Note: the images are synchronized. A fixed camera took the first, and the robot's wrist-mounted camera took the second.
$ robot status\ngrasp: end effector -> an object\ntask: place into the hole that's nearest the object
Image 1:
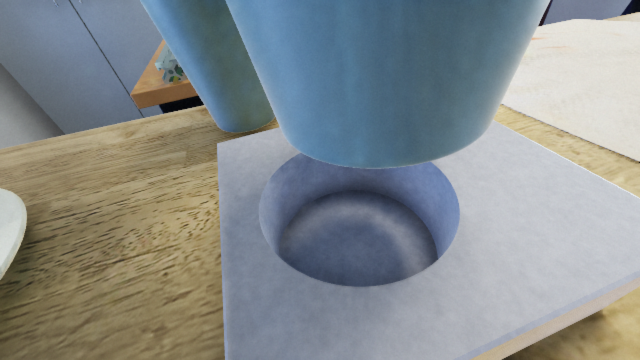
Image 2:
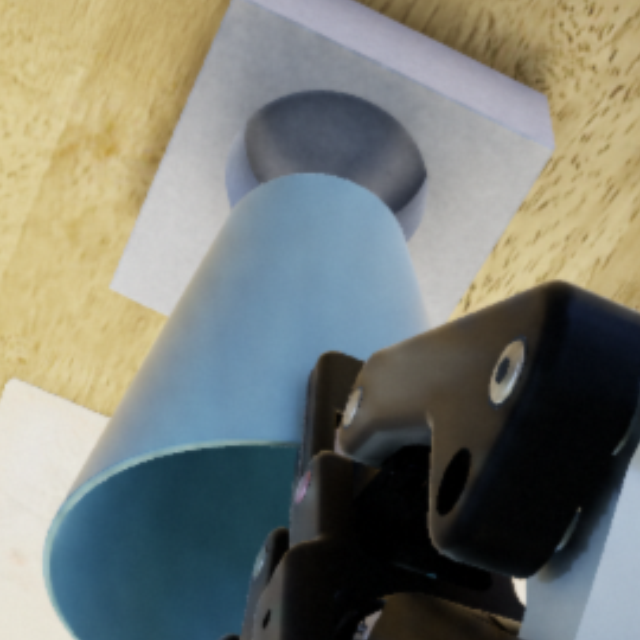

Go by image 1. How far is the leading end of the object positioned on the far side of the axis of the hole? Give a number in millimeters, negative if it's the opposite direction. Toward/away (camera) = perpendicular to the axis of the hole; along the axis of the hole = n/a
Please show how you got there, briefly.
Image 1: leading end at [377, 117], hole at [353, 192]
Image 2: leading end at [312, 252], hole at [325, 186]
Let g be the gap along the axis, d the offset away from image 1's camera, and s the offset to the right in image 1
s ≈ 6.6 mm
In image 1 it looks 20.8 mm out along the axis: 0.7 g + 0.71 d - 0.04 s = 20.8
In image 2 it looks 2.1 mm across the axis (right is positive): 0.81 d - 0.59 s = 2.1
Solving: g = 22.6 mm, d = 7.4 mm
Answer: 7.4
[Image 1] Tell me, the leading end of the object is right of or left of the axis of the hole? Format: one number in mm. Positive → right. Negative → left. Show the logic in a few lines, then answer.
Leading end at [377, 117], hole at [353, 192]
Gap along the axis ≈ 22.4 mm
Pushed straight in, it lands at [374, 177]
Its miss has a component of 20.5 px right
Scale that way ≈ 3.09 px/mm
Offset = 20.5 / 3.09 = 6.6 mm
Answer: 6.6
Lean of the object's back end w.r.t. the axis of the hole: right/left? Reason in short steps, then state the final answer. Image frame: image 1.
Leading end at [377, 117]
20 mm back along its center line: [377, 35]
If it were straight, that would be at [381, 36]
The difference has a component of 4.7 px left
At about 4.53 px/mm, that's 4.7 / 4.53 = 1.0 mm
Its back end leans asin(1.0 / 20) = 3° that way, so its leading end points right
Answer: left
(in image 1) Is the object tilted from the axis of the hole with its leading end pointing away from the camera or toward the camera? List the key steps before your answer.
If it were straight, the object would be seen about 61° from end-on
It's seen about 65° from end-on
Its back end leans 65 - 61 = 4° away from the camera, so its leading end points toward the camera
Answer: toward
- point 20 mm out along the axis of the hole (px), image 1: [352, 139]
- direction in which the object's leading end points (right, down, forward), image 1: [0.15, 0.79, 0.60]
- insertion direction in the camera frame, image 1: [0.10, 0.74, 0.67]
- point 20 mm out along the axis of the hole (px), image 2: [315, 217]
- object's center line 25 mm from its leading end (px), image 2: [307, 302]
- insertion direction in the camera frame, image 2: [0.10, -0.40, 0.91]
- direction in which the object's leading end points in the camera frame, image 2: [0.02, -0.42, 0.91]
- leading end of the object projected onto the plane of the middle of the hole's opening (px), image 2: [323, 215]
